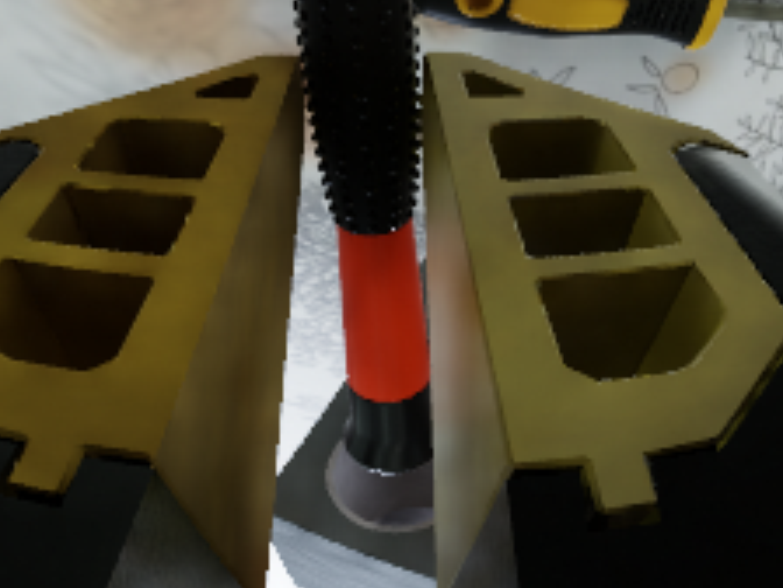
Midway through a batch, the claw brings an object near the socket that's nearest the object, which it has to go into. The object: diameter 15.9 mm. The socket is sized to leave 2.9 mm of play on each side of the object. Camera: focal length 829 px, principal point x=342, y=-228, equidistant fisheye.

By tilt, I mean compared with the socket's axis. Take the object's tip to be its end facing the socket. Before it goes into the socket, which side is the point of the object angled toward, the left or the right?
It's angled toward the left.
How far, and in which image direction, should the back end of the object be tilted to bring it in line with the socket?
2° to the left
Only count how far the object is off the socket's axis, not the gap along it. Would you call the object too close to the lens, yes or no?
No
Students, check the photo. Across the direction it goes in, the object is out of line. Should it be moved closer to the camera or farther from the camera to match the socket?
Closer
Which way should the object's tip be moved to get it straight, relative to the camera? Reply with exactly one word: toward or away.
away
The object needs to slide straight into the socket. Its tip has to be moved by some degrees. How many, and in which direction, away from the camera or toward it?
9 degrees, away from the camera.
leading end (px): x=395, y=440
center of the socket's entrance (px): x=400, y=471
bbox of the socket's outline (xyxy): [333, 419, 467, 526]
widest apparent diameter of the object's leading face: 102 px
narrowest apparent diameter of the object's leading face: 71 px
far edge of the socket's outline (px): x=391, y=420
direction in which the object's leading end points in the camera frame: [0.09, 0.99, 0.09]
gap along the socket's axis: 8 mm
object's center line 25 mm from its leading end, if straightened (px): x=381, y=359
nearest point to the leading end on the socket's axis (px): x=396, y=450
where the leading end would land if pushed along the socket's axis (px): x=398, y=462
